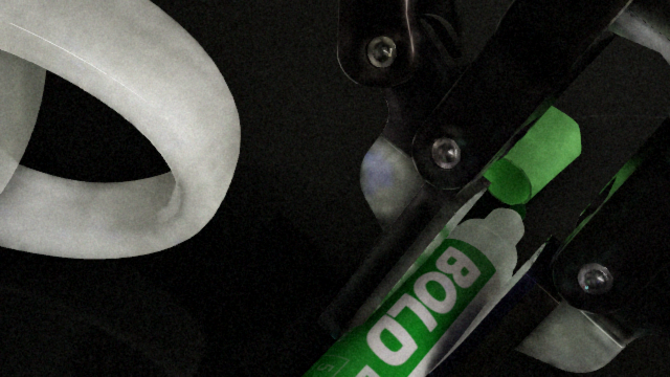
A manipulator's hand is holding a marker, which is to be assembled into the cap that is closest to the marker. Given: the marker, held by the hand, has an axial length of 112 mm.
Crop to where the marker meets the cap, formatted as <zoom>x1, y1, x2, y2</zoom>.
<zoom>450, 120, 630, 300</zoom>
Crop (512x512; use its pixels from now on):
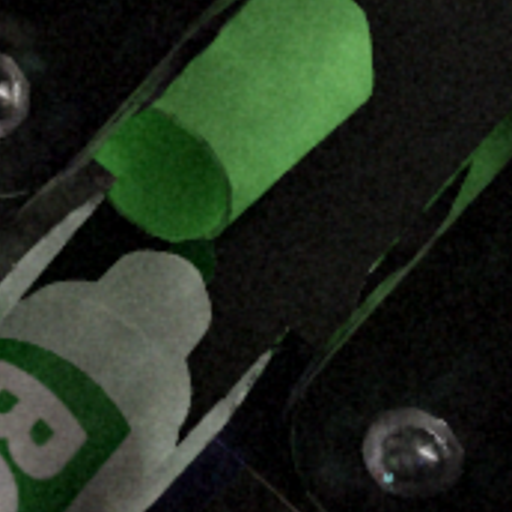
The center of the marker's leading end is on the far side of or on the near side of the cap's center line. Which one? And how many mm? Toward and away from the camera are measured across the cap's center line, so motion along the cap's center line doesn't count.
Near side, 4 mm
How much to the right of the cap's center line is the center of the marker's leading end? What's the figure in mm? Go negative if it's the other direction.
+7
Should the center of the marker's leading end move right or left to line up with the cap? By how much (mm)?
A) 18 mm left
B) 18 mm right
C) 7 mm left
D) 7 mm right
C
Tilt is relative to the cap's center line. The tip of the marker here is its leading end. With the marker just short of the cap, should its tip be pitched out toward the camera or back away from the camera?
Out toward the camera
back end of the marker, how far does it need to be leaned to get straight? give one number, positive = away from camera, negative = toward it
+10°
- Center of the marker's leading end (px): (206, 245)
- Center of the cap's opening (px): (156, 174)
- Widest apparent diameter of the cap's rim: 156 px
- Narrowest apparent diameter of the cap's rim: 102 px
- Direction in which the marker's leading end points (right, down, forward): [0.61, -0.47, 0.64]
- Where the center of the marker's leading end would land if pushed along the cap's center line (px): (239, 209)
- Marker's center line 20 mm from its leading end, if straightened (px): (78, 389)
